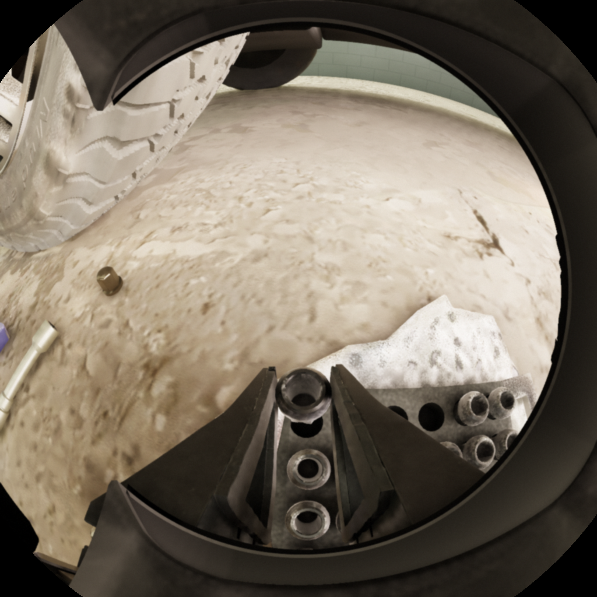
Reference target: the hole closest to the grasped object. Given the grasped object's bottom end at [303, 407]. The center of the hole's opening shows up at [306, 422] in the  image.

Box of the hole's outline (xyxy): [290, 406, 323, 437]
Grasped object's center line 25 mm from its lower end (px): [303, 391]
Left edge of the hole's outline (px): [289, 422]
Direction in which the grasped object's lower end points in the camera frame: [0.02, 0.62, 0.78]
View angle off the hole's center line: 10°

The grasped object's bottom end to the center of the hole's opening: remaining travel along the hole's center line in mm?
Can't tell exactly when looking along the axis: probably 16 to 32 mm. A side view would help.
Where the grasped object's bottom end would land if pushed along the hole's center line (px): [302, 418]
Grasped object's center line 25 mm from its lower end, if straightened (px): [304, 392]

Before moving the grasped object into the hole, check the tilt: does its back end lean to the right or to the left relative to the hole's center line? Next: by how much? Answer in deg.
Left, 1°

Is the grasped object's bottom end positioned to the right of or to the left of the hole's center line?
Left

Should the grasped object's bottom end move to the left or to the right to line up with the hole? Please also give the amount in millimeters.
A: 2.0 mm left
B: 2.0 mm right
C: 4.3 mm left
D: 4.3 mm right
B

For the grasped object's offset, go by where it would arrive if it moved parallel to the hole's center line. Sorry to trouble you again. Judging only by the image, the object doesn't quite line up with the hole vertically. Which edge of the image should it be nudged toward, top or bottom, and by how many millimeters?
Bottom, 2.3 mm

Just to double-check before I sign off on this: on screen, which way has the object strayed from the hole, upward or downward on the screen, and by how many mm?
Upward, 2.3 mm
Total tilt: 1°
